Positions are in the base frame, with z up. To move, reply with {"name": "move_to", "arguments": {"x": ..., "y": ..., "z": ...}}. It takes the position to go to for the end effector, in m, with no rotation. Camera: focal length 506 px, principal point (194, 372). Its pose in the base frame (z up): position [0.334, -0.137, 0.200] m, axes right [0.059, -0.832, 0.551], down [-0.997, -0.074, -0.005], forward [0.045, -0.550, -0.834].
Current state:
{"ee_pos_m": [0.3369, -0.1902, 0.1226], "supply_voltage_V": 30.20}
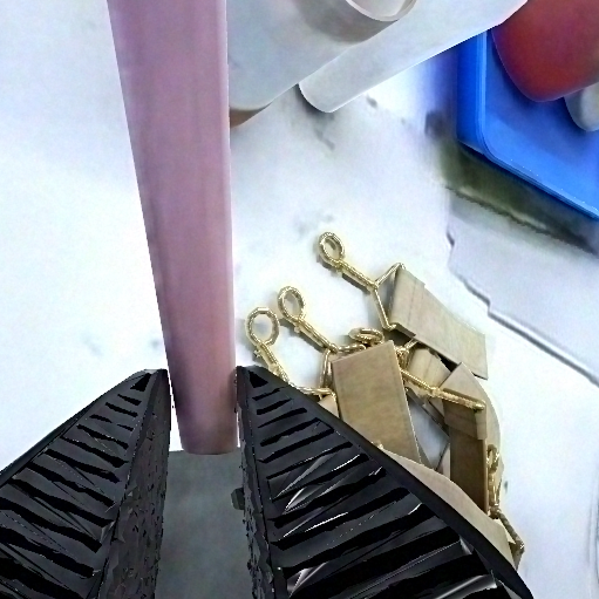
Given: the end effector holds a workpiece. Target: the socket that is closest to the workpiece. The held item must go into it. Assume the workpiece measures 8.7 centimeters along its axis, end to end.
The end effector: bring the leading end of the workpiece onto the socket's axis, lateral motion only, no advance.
{"name": "move_to", "arguments": {"x": 0.3373, "y": -0.1959, "z": 0.1286}}
